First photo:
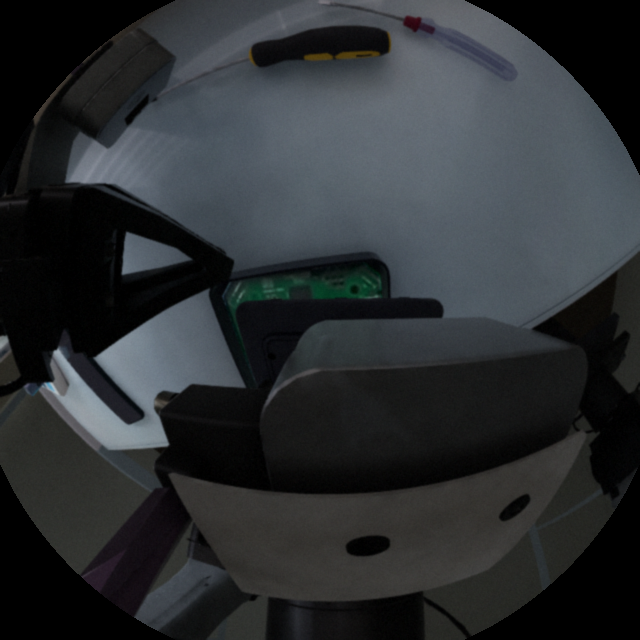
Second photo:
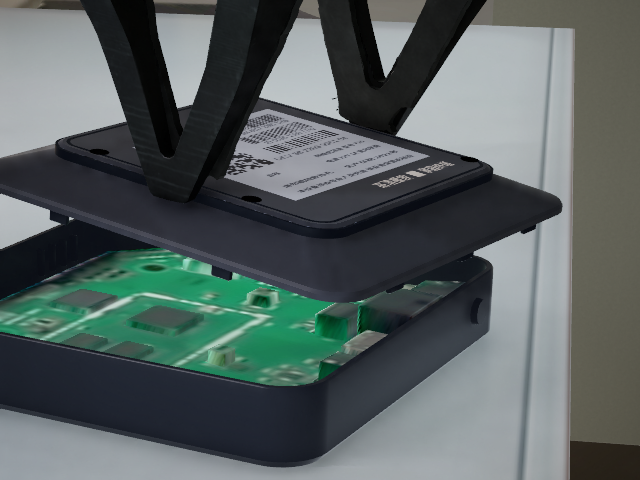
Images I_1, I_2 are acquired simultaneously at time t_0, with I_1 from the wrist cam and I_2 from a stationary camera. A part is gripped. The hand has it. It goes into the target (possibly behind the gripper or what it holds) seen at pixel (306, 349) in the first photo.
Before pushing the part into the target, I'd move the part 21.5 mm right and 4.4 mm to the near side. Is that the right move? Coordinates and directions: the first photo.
Not yet. That move goes the wrong way. Tilt the part's tail end 6 deg to the near side, pivoting on its leading end. Turn it 7 deg counterclockwise, as seen from its tail end. Shift the part 21.5 mm left and 4.4 mm to the near side. Then slide it straight in.

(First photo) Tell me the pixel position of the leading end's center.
[339, 372]

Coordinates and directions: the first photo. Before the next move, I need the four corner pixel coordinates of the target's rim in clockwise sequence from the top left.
[206, 286], [386, 259], [387, 396], [256, 405]

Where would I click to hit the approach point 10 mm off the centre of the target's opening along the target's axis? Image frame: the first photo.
[305, 359]

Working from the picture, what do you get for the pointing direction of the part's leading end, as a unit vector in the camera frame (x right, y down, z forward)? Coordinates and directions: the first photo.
[0.03, -0.58, 0.82]

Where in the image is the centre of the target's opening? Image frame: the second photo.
[200, 281]

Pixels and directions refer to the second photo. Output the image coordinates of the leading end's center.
[273, 202]

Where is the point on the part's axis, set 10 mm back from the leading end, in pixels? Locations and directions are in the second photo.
[278, 163]

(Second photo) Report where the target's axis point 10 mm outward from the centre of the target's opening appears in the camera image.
[201, 240]

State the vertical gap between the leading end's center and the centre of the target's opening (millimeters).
15.7

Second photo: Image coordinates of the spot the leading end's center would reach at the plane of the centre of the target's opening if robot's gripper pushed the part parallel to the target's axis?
[272, 265]

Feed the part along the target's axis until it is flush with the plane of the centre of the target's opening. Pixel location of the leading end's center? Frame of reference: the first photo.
[339, 356]

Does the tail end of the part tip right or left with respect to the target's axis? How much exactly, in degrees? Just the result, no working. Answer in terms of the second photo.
5 deg right

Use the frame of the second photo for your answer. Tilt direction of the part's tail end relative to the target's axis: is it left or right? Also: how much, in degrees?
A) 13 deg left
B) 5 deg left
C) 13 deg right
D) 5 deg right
D
